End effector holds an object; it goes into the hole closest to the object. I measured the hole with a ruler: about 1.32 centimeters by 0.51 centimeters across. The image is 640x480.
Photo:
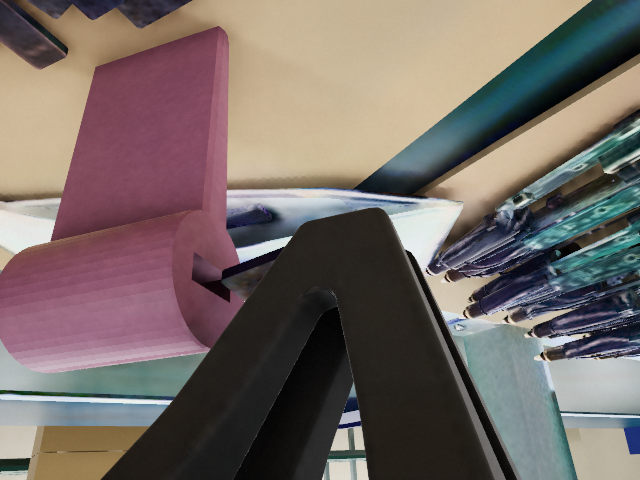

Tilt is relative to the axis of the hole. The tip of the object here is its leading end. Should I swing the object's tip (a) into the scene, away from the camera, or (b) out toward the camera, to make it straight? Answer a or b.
b
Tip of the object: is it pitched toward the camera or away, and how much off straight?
Away, 6°
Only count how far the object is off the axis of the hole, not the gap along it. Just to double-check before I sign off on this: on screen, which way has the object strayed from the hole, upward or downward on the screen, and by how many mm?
Downward, 2.8 mm
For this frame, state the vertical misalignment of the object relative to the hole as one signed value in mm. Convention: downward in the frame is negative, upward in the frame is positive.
-2.8 mm
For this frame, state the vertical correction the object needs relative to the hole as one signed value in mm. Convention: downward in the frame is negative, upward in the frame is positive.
+2.8 mm
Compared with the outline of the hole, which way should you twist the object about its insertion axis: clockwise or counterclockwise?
Twist it counterclockwise.
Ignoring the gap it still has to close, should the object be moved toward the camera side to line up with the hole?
Yes
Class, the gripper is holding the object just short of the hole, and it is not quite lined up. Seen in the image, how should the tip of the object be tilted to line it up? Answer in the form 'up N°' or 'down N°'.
up 9°
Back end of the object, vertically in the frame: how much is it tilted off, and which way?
9°, up
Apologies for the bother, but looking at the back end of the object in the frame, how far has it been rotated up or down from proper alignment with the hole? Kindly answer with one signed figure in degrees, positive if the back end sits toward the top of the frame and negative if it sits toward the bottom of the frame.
+9°
